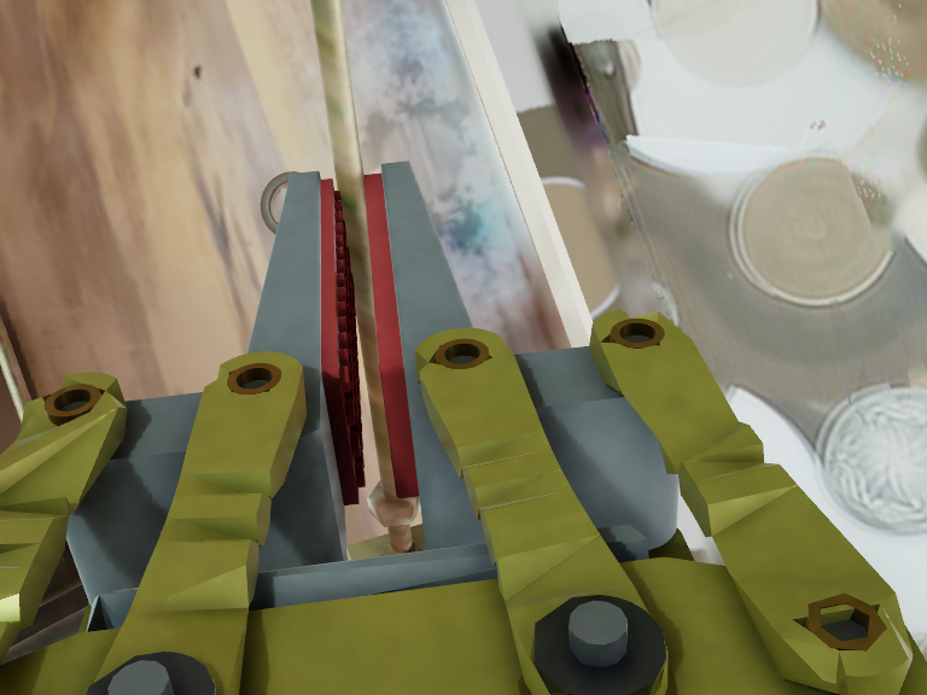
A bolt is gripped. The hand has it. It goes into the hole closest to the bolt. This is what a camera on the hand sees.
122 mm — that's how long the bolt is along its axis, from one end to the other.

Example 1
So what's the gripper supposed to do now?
Tilt the bolt's rear end 6° away from the viewer, pivoting on its leading end. Move the bolt 3 mm toward the viewer. Then push it straight in.
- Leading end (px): (401, 544)
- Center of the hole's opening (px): (402, 561)
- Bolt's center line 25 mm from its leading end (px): (388, 454)
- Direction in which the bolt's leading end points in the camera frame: [0.06, 0.80, 0.60]
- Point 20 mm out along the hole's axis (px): (389, 483)
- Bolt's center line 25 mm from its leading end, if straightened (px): (385, 446)
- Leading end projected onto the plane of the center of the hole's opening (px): (402, 550)
